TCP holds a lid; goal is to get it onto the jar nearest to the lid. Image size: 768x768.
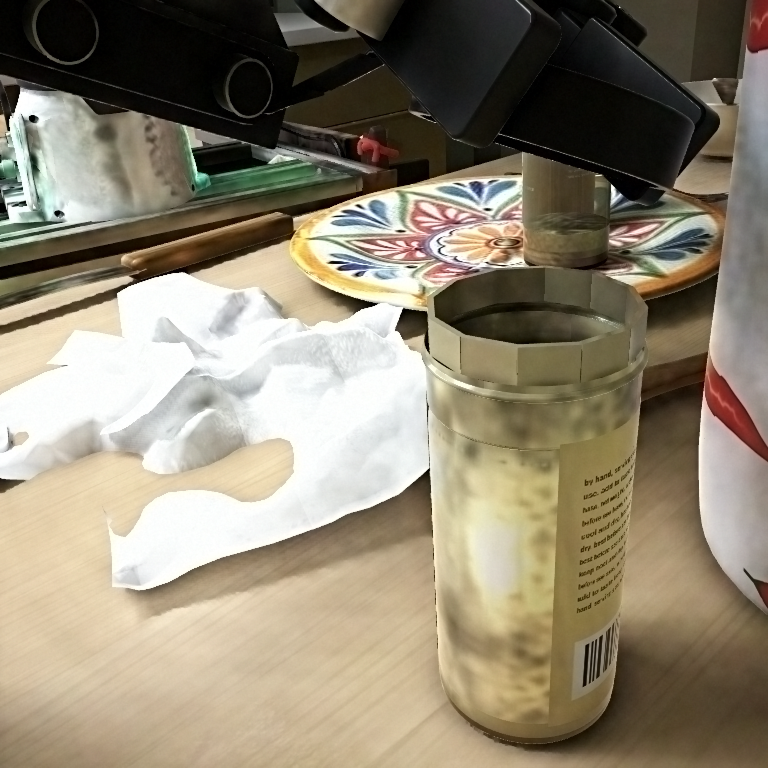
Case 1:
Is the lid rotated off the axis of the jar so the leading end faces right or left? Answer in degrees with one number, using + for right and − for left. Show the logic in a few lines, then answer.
Leading end at (537, 151)
10 mm back along its center line: (555, 96)
If it were straight, that would be at (538, 94)
The difference has a component of 17.3 px right
At about 5.65 px/mm, that's 17.3 / 5.65 = 3.1 mm
Its tail end leans asin(3.1 / 10) = 18° that way, so its leading end points left
Answer: -18

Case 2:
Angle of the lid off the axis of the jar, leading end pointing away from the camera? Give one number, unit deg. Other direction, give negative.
-14

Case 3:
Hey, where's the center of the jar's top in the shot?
(533, 301)

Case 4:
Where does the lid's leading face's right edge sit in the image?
(670, 191)

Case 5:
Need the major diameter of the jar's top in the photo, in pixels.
218

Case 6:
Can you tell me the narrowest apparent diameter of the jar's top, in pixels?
80

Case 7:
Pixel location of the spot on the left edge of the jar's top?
(425, 301)

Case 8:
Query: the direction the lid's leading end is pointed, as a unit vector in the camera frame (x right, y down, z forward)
[-0.28, 0.92, 0.28]

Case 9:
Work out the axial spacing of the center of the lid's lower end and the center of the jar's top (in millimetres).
29.9

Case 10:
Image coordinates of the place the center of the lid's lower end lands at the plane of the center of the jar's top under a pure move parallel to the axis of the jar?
(534, 302)

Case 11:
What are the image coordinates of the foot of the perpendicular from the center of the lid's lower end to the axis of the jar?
(536, 151)

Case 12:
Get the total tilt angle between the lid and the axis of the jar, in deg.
23
